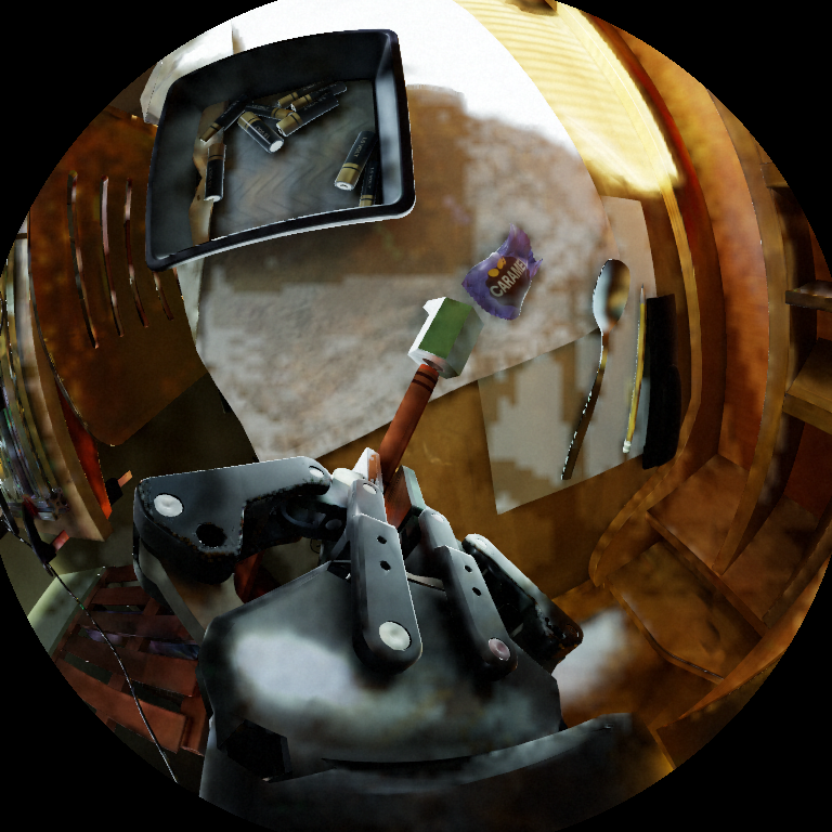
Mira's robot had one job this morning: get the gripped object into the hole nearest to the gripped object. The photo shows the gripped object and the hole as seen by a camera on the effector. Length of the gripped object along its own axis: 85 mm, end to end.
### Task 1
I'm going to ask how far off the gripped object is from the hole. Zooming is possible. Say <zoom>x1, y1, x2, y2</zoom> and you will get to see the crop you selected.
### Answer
<zoom>380, 330, 490, 440</zoom>
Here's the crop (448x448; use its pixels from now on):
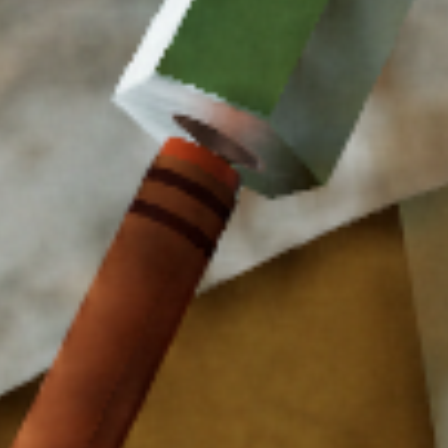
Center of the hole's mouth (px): (216, 141)
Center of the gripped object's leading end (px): (206, 158)
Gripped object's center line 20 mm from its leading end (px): (141, 294)
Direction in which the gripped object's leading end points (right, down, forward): [0.42, -0.88, 0.22]
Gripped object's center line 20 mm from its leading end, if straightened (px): (136, 294)
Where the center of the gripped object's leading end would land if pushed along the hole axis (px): (213, 144)

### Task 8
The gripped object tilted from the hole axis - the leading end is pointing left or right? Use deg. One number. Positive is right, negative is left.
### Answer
-1

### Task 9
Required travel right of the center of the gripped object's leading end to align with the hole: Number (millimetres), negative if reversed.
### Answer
0
